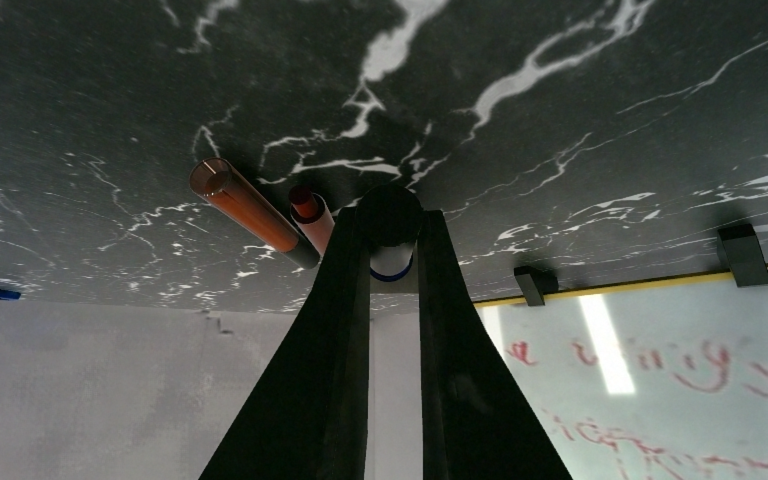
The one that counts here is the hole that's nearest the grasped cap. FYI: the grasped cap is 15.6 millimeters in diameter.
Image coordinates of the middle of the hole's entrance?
(388, 256)
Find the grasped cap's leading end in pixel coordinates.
(388, 254)
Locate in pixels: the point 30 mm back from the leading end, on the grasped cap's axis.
(389, 227)
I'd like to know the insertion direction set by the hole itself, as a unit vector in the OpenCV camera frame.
[0.00, 0.11, 0.99]
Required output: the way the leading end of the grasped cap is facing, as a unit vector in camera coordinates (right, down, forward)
[0.01, 0.29, 0.96]
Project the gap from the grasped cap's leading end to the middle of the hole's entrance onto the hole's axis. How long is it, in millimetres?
Can't tell exactly from nearly end-on: roughly 10 to 23 mm. A look from the side would settle it.
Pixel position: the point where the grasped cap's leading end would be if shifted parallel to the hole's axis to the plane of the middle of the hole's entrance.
(387, 257)
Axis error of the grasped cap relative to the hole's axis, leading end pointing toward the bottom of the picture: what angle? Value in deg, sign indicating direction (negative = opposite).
10
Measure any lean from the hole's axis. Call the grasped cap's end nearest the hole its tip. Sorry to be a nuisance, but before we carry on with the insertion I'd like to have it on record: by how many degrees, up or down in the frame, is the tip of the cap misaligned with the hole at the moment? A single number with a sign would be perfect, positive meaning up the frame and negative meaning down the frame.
-10°
